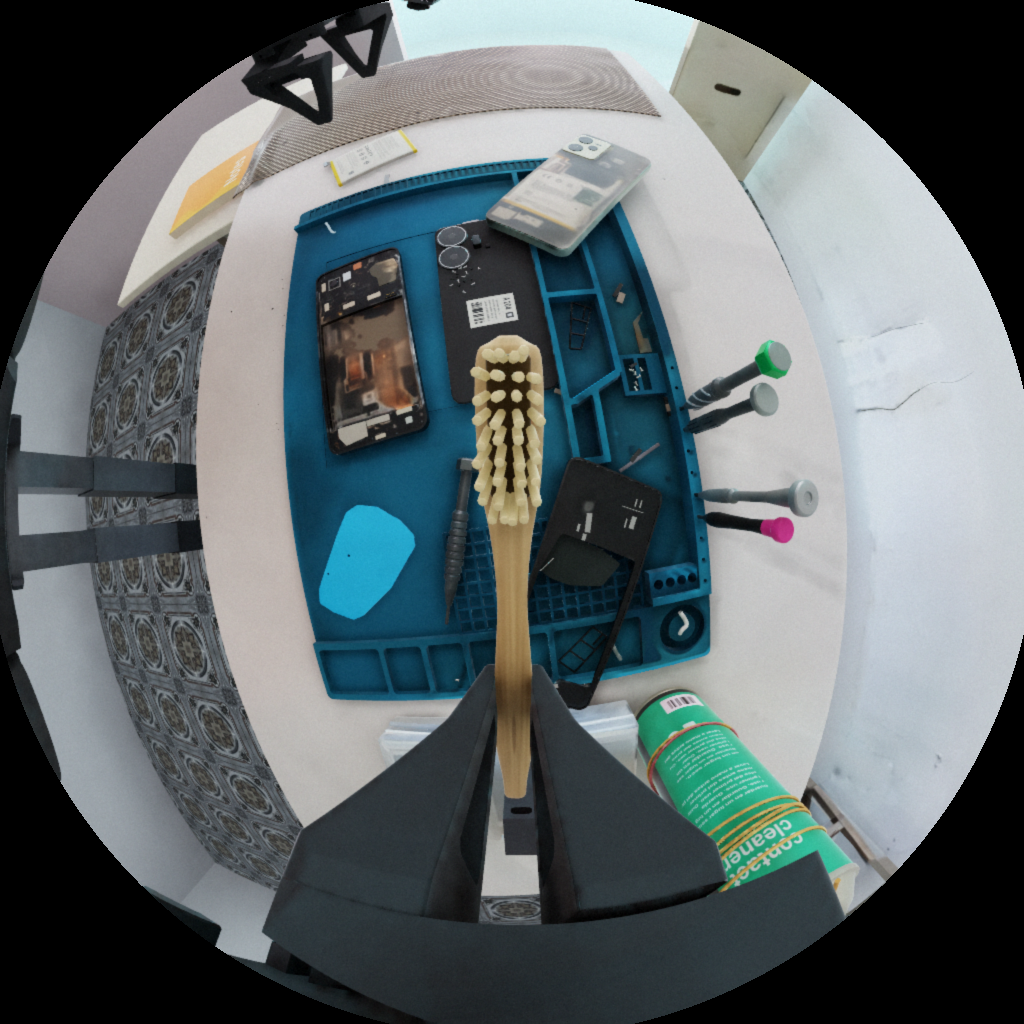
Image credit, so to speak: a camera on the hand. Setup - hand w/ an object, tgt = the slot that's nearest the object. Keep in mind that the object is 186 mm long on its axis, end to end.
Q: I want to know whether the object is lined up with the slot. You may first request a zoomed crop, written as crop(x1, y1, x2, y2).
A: crop(450, 670, 600, 820)
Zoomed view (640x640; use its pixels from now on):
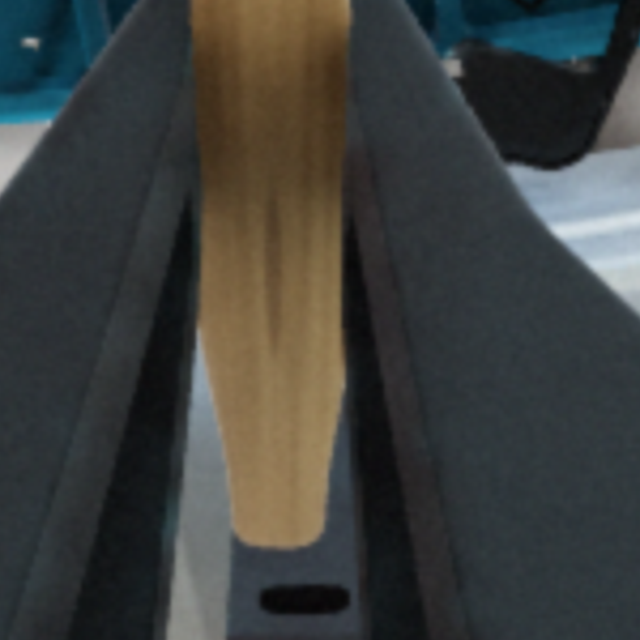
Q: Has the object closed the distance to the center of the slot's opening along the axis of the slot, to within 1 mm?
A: no
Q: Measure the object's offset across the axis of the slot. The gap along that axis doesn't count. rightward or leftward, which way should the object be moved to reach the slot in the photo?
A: rightward
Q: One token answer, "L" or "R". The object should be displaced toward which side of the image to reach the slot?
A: R
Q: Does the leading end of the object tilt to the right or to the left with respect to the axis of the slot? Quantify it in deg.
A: left, 1 degree
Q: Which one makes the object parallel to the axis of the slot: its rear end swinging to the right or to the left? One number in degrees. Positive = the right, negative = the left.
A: -1
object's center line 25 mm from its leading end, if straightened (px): (273, 387)
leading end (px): (278, 538)
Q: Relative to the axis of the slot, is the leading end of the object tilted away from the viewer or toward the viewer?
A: away
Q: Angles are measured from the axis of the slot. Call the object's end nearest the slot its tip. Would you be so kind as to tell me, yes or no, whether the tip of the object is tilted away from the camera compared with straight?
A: Yes
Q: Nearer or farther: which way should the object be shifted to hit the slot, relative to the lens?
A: Farther
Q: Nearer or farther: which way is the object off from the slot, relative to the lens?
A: Nearer
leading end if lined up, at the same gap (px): (301, 487)
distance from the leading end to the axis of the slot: 10 mm
